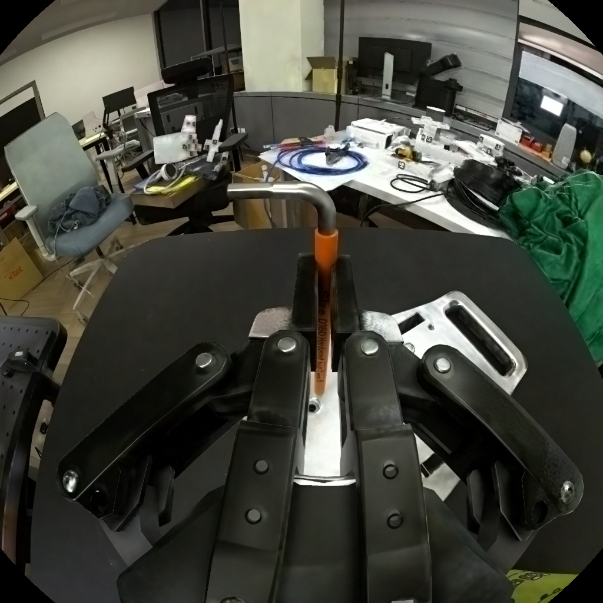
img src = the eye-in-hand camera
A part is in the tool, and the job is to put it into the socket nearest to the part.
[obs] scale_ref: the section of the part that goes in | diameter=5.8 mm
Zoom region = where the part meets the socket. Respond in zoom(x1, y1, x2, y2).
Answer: zoom(250, 340, 350, 440)
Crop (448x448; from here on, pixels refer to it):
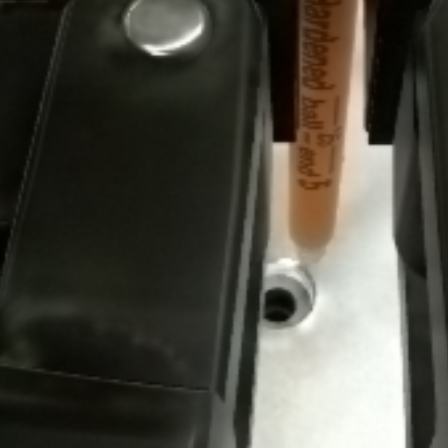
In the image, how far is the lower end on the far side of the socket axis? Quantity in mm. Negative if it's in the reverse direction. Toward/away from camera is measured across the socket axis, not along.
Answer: +4.6
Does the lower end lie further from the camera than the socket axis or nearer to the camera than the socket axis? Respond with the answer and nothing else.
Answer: further
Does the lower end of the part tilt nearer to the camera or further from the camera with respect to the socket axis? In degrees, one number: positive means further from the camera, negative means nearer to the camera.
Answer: -1
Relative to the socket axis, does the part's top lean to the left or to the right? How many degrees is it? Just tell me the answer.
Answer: left, 1 degree
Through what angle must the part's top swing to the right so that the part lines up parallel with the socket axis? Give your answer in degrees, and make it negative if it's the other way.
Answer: +1
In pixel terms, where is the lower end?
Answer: (309, 253)
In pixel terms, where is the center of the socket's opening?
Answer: (278, 293)
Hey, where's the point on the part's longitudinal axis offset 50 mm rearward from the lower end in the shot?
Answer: (317, 114)
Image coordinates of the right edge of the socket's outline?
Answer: (313, 295)
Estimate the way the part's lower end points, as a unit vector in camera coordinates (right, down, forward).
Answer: [0.04, 0.66, 0.75]
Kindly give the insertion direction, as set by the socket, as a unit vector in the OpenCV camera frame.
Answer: [0.02, 0.66, 0.75]
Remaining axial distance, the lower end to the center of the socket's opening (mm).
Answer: 8.6 mm
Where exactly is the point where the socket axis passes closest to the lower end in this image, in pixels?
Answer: (279, 277)
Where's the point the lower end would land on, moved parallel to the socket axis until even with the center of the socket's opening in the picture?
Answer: (307, 270)
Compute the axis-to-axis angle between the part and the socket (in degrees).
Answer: 1 degree
